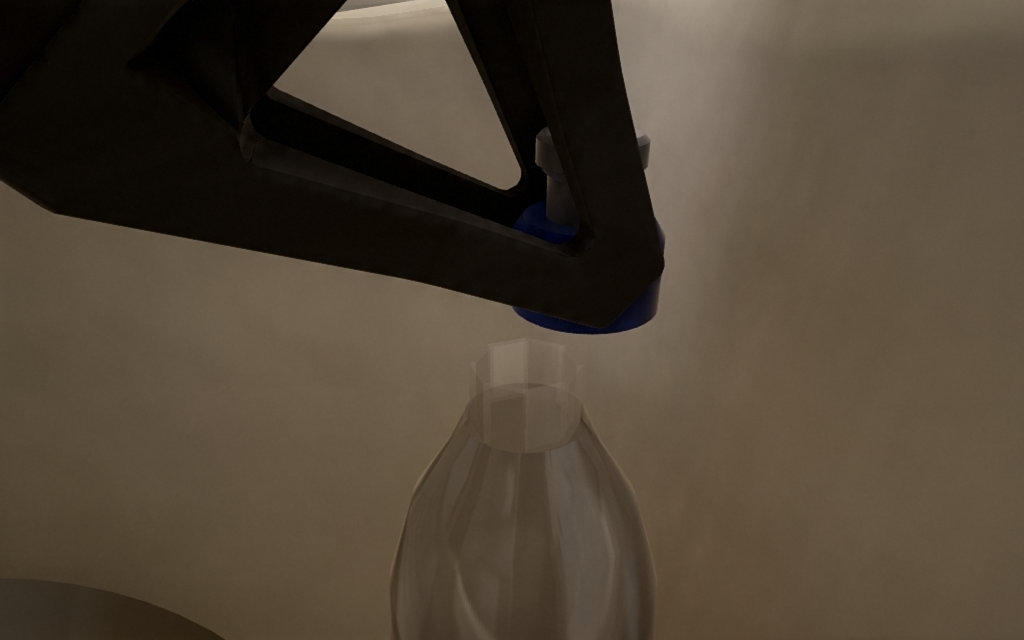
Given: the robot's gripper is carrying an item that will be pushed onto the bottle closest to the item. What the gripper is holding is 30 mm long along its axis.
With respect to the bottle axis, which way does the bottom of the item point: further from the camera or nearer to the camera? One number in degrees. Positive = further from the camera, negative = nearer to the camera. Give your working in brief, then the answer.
Bottom at (583, 301)
10 mm back along its center line: (586, 248)
If it were straight, that would be at (586, 248)
The difference has a component of 0.2 px nearer to the camera
At about 1.93 px/mm, that's 0.2 / 1.93 = 0.1 mm
Its top leans asin(0.1 / 10) = 1° that way, so its bottom points further from the camera
Answer: 1
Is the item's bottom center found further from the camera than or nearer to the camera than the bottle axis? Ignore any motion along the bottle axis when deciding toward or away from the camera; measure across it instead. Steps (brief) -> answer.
Bottom at (583, 301), bottle at (526, 363)
Gap along the axis ≈ 12.0 mm
Pushed straight on, it lands at (580, 359)
Its miss has a component of 6.2 px further from the camera
Scale that way ≈ 2.6 px/mm
Offset = 6.2 / 2.6 = 2.4 mm
Answer: further
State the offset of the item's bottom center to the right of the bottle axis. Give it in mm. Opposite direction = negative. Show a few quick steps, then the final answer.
Bottom at (583, 301), bottle at (526, 363)
Gap along the axis ≈ 12.0 mm
Pushed straight on, it lands at (580, 359)
Its miss has a component of 53.9 px to the right
Scale that way ≈ 5.37 px/mm
Offset = 53.9 / 5.37 = 10.0 mm
Answer: 10.0
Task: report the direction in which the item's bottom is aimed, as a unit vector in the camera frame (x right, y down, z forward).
[-0.01, 0.90, 0.44]
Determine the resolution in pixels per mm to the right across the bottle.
5.4
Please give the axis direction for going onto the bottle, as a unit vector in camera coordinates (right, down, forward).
[0.00, 0.90, 0.43]
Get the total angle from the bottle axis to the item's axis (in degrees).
1 degree
